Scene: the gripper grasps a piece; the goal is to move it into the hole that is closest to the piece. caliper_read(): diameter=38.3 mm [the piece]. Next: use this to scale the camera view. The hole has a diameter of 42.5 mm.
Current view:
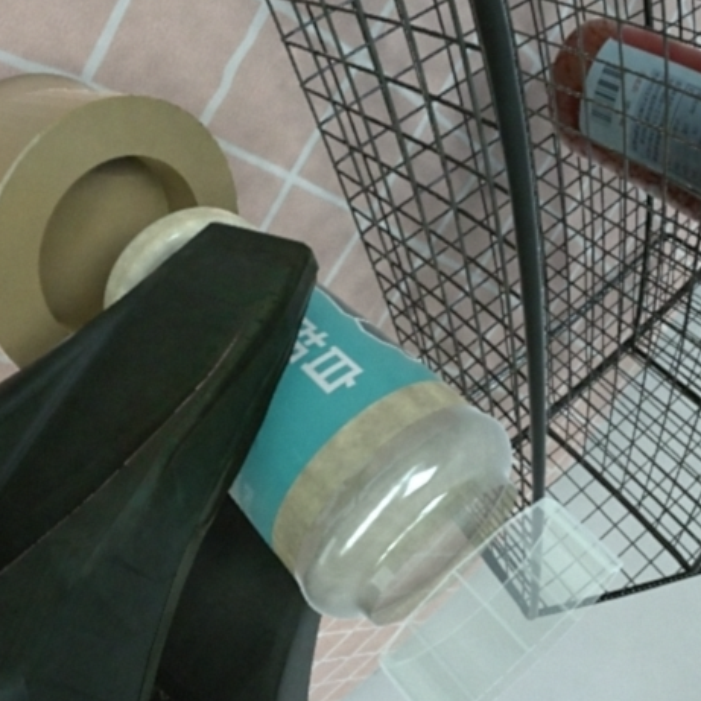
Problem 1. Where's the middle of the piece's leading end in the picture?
(182, 286)

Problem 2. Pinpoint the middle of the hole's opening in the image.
(126, 252)

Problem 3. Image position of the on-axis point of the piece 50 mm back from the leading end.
(326, 432)

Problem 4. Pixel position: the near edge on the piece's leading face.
(116, 253)

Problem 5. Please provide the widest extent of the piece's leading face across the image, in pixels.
173 px

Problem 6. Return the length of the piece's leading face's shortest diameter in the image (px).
132 px

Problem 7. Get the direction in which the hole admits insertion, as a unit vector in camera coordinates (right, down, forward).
[-0.64, -0.37, 0.67]

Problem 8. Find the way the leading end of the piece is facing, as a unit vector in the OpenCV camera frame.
[-0.47, -0.54, 0.70]

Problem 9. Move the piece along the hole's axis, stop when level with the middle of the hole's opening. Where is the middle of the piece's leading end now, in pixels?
(152, 271)

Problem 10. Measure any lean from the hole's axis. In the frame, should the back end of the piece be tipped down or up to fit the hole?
up

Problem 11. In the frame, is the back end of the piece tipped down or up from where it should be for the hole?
down

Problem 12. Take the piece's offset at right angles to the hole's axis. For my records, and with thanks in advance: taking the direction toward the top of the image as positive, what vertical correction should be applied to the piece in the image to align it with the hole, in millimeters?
+1.4 mm

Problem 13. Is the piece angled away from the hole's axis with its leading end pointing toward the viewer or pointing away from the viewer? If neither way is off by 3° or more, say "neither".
Away

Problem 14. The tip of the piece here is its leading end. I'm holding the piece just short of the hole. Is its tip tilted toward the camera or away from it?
Away from the camera.

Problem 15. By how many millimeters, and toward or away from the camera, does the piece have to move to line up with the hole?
9.1 mm toward the camera.

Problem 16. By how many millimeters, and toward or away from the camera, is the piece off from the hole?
9.1 mm away from the camera.
